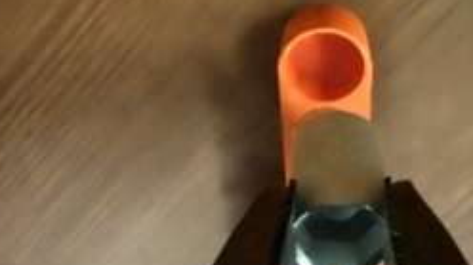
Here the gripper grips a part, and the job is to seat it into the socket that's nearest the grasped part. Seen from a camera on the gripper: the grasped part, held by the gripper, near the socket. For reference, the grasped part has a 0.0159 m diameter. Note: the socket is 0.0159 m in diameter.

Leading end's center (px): [337, 145]
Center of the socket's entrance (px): [324, 67]
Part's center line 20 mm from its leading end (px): [340, 238]
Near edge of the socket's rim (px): [323, 31]
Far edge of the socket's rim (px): [325, 101]
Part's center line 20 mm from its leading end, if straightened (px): [340, 235]
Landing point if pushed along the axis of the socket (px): [335, 88]

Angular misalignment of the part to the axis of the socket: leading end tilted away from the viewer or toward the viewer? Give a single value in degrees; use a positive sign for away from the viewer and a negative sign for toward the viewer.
-2

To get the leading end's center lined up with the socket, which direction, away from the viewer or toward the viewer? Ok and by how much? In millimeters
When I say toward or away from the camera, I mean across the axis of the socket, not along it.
Toward, 4.8 mm

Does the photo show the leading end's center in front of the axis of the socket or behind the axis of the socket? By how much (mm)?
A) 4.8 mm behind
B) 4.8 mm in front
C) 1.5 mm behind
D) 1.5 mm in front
A

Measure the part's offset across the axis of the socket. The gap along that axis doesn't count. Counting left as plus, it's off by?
-2.2 mm

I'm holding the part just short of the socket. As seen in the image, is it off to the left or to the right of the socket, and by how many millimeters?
To the right, 2.2 mm

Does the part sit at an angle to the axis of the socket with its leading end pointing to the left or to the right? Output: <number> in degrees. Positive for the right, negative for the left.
0
